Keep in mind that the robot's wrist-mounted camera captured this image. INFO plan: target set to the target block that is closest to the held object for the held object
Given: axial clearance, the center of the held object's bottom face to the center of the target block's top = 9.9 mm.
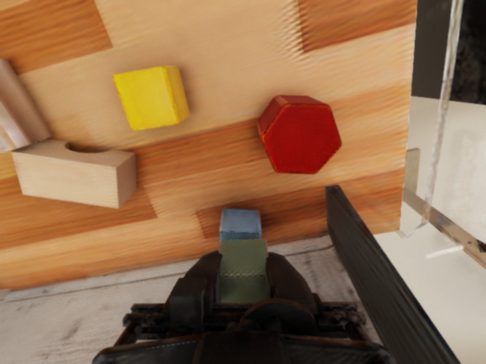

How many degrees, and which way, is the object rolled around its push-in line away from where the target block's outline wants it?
7° counterclockwise.
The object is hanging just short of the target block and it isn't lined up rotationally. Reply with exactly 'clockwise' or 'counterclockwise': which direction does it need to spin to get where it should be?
clockwise
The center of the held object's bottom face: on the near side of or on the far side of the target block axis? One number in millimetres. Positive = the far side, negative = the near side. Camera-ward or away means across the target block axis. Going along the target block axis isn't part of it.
-2.1
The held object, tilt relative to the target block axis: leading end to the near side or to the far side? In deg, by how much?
0°
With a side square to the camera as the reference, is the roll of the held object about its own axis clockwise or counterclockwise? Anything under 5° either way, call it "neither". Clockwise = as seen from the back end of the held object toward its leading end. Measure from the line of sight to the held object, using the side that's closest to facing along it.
neither
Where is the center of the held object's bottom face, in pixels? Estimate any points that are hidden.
[244, 256]
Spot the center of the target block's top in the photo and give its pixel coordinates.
[239, 248]
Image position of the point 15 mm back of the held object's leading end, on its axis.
[244, 274]
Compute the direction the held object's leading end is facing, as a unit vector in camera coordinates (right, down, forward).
[0.02, -0.43, 0.90]
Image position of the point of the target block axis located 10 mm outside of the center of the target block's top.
[238, 258]
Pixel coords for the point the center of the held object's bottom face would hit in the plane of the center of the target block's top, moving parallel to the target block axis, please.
[244, 246]
